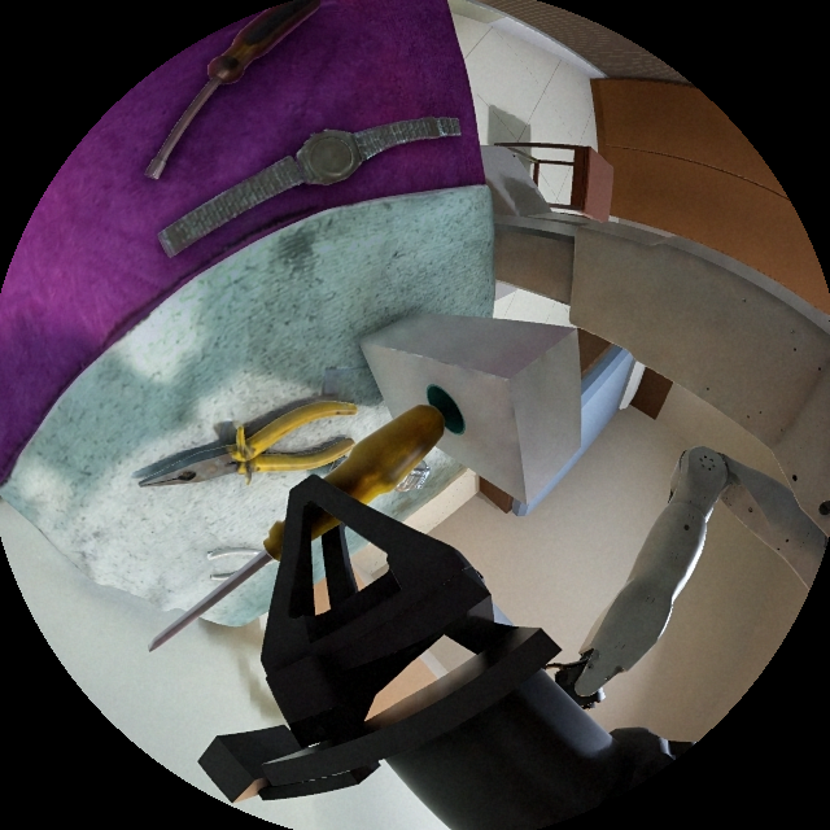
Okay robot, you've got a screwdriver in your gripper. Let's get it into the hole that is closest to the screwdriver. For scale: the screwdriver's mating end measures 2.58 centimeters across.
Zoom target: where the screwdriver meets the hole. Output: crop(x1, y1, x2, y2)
crop(250, 340, 520, 610)
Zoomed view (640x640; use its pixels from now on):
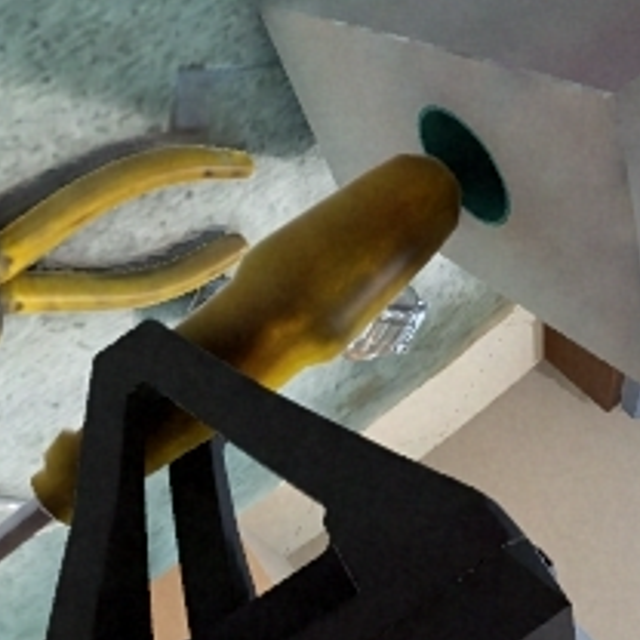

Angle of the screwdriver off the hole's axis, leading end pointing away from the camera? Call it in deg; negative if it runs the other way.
-3

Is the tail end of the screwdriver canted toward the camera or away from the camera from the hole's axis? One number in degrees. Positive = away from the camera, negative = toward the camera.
+3

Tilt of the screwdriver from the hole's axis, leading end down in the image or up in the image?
Up

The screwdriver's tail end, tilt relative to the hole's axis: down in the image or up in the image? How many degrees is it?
Down, 6°

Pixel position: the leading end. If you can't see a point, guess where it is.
(444, 175)

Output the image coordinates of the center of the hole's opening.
(461, 167)

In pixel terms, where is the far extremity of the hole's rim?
(441, 181)

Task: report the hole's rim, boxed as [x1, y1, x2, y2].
[420, 110, 506, 221]

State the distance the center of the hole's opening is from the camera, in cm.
14.4 cm

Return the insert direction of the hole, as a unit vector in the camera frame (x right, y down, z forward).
[0.79, -0.52, 0.32]

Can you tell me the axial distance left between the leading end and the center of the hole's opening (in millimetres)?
4.3 mm

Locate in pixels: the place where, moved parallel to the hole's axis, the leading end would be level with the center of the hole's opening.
(460, 165)
